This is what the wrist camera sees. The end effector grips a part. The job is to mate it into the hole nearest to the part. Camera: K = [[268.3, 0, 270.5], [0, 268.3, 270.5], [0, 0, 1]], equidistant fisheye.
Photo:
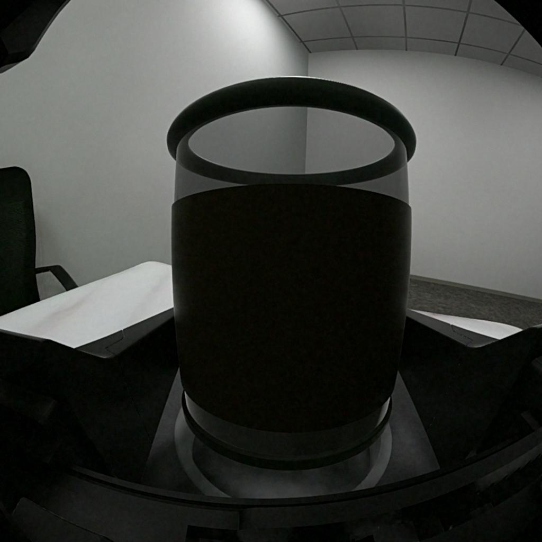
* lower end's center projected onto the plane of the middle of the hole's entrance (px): [284, 422]
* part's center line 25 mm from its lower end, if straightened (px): [291, 349]
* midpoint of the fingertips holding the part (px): [284, 318]
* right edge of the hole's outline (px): [379, 425]
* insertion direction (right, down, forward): [-0.04, 0.95, 0.30]

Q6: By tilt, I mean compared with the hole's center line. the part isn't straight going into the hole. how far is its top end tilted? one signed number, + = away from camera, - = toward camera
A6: +13°

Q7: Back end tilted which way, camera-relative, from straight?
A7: Away from the camera.
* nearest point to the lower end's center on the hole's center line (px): [287, 399]
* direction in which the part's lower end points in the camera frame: [-0.01, 1.00, 0.07]

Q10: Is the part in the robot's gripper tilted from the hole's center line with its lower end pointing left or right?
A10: right

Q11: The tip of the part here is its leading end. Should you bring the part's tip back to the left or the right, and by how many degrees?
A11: The left, 3°
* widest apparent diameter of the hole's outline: 195 px
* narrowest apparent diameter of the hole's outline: 144 px
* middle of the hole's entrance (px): [285, 422]
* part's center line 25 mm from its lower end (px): [289, 342]

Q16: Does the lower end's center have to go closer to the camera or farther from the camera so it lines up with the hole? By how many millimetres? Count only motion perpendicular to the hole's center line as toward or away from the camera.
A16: 0.3 mm closer
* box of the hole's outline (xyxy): [186, 365, 381, 510]
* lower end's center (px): [287, 398]
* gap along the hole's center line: 15.0 mm
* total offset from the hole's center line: 0.4 mm
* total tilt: 13 degrees
